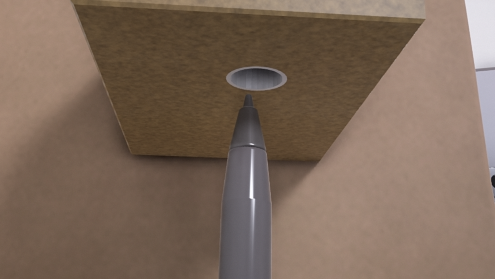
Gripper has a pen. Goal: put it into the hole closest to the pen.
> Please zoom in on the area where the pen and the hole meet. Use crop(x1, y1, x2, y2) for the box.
crop(70, 9, 340, 279)
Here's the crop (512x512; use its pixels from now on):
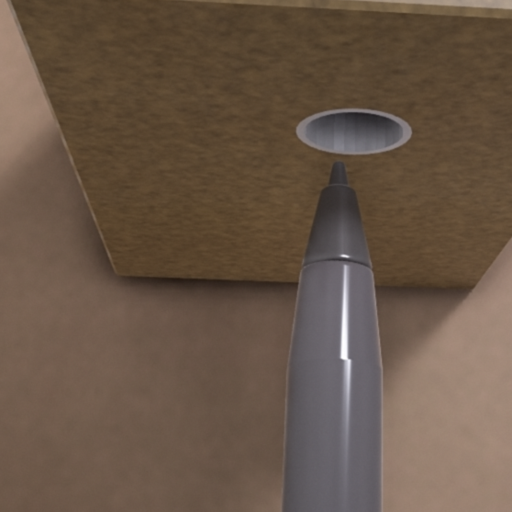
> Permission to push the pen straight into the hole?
No. Swing the pen's rear end 2.6° to the far side, pivoting on its leading end. Shift the pen 1.5 mm right. Then push it straight in.
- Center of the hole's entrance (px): (353, 132)
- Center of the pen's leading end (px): (338, 160)
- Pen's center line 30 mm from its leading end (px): (333, 454)
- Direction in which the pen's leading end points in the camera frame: [0.02, -0.94, 0.34]
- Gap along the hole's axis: 3.1 mm
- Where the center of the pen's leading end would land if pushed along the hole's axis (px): (339, 132)
